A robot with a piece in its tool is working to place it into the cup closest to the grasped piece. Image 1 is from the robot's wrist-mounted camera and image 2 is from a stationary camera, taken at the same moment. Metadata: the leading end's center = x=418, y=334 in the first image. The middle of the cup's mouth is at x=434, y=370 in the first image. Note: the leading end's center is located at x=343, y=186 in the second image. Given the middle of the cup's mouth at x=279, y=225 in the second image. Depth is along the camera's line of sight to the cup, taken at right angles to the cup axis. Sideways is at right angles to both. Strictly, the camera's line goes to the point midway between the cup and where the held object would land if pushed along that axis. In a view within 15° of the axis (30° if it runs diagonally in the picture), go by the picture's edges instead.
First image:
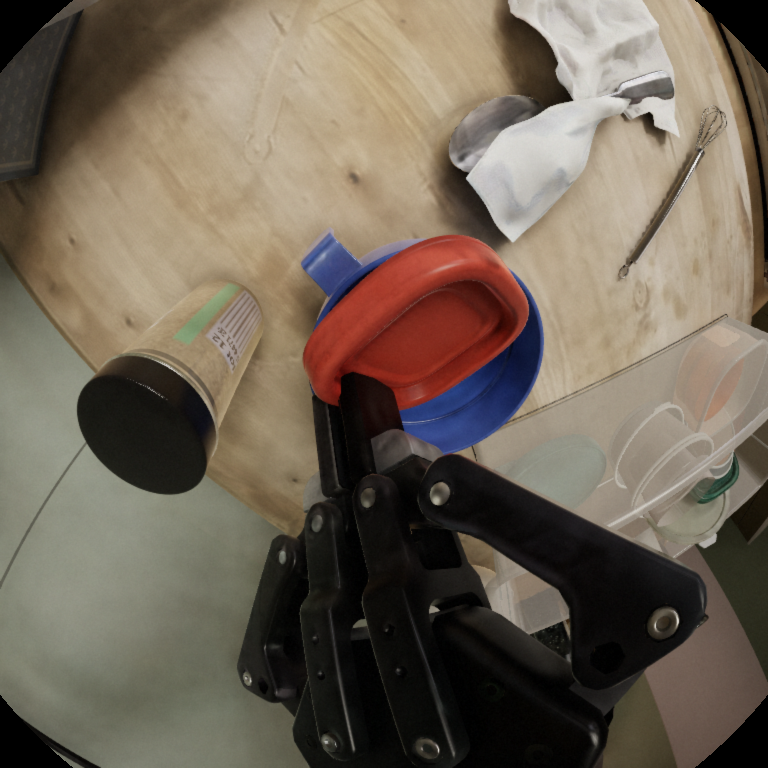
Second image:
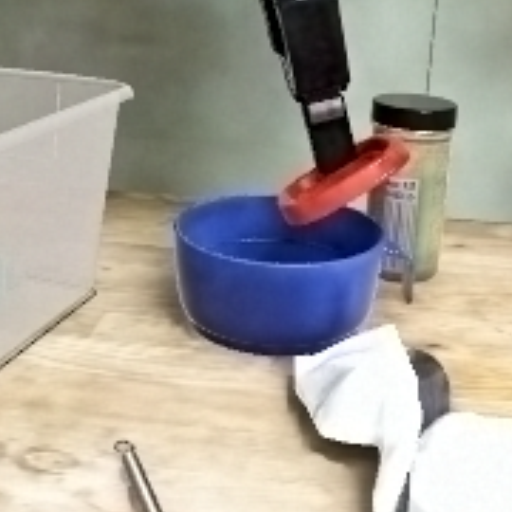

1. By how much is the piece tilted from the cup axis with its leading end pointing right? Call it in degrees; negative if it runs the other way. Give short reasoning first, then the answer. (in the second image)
Leading end at x=343, y=186
10 mm back along its center line: x=333, y=169
If it were straight, that would be at x=344, y=167
The difference has a component of 11.2 px left
At about 2.04 px/mm, that's 11.2 / 2.04 = 5.5 mm
Its rear end leans asin(5.5 / 10) = 33° that way, so its leading end points right
Answer: 33
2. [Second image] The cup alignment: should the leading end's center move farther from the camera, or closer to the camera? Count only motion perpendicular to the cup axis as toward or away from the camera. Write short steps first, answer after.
The second image: leading end at x=343, y=186, cup at x=279, y=225
The first image: leading end at x=418, y=334, cup at x=434, y=370
Let g be the gap along the axis, d the offset away from the second image's camera, and s the offset to the right in the second image
s ≈ 30.6 mm
In the second image it looks 20.7 mm out along the axis: 0.94 g + 0.33 d - 0.01 s = 20.7
In the first image it looks 0.1 mm across the axis (right is positive): -0.98 d - 0.2 s = 0.1
Solving: g = 24.6 mm, d = -6.3 mm
Answer: farther
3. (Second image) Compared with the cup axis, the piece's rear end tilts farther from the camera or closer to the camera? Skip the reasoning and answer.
farther
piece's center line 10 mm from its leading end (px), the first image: x=431, y=359
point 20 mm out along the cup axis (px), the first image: x=445, y=397
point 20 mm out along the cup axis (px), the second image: x=281, y=188
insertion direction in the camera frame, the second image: [-0.03, 0.95, 0.30]
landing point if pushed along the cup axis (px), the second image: x=340, y=233
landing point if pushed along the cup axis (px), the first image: x=406, y=309
